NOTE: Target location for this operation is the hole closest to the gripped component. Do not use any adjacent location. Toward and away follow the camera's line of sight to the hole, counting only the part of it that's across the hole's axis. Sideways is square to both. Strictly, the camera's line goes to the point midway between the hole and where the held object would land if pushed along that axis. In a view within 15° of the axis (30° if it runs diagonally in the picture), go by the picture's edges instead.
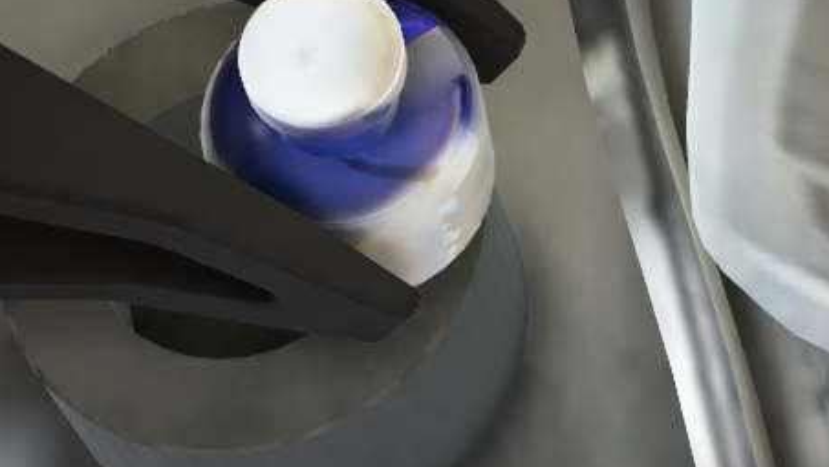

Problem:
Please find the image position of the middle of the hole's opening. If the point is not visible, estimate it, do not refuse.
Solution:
[237, 219]
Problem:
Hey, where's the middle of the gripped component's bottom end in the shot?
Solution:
[357, 174]
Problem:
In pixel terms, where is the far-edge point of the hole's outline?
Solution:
[178, 100]
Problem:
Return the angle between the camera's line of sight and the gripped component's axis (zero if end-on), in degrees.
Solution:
25
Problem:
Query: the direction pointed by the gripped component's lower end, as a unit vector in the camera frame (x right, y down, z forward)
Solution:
[0.12, 0.39, 0.91]
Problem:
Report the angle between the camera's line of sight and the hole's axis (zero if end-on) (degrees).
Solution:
29
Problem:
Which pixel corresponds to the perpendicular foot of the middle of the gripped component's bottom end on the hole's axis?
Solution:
[199, 150]
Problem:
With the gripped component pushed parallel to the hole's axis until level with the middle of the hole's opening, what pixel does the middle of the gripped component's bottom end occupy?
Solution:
[390, 243]
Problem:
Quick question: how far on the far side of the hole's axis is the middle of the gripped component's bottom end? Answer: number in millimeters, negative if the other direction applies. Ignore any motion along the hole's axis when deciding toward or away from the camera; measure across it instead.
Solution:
-12.5
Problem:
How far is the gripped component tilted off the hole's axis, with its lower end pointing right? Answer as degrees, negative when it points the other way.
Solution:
-3
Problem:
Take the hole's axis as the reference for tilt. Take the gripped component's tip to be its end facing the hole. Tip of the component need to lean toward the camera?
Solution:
Yes
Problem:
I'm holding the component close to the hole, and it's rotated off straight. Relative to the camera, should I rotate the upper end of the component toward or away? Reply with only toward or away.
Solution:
away
